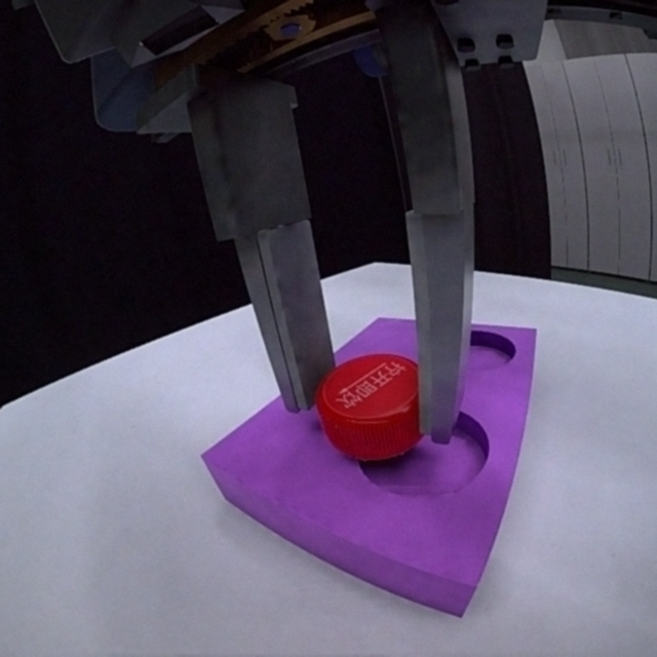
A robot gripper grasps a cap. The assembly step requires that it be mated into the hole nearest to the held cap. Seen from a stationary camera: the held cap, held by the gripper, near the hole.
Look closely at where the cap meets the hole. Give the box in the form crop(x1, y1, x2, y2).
crop(160, 270, 510, 620)
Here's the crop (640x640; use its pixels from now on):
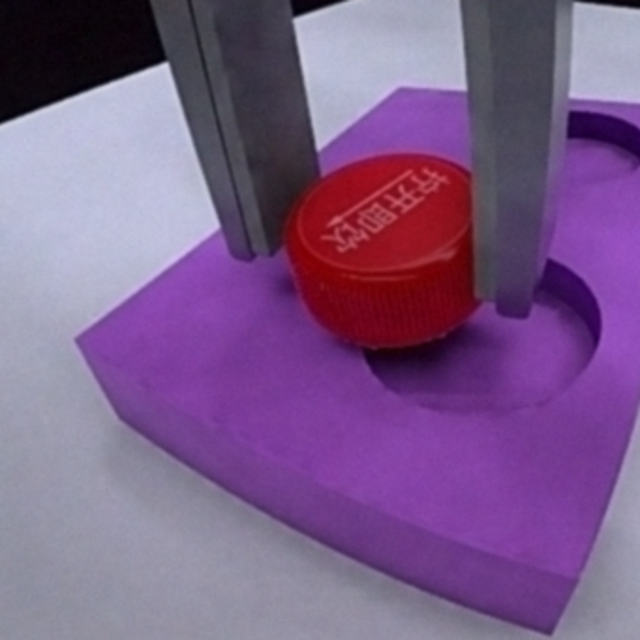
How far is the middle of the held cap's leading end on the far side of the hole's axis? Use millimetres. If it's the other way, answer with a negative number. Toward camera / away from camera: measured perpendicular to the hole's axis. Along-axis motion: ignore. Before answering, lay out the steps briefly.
Leading end at (397, 271), hole at (480, 319)
Gap along the axis ≈ 5.1 mm
Pushed straight in, it lands at (400, 296)
Its miss has a component of 30.3 px away from the camera
Scale that way ≈ 4.42 px/mm
Offset = 30.3 / 4.42 = 6.9 mm
Answer: 6.9
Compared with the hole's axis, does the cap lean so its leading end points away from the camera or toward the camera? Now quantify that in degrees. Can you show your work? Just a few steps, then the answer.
If it were straight, the cap would be seen about 52° from end-on
It's seen about 46° from end-on
Its top leans 52 - 46 = 6° toward the camera, so its leading end points away from the camera
Answer: away, 6°
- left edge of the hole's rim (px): (359, 329)
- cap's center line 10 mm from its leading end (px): (388, 221)
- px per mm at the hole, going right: 6.9
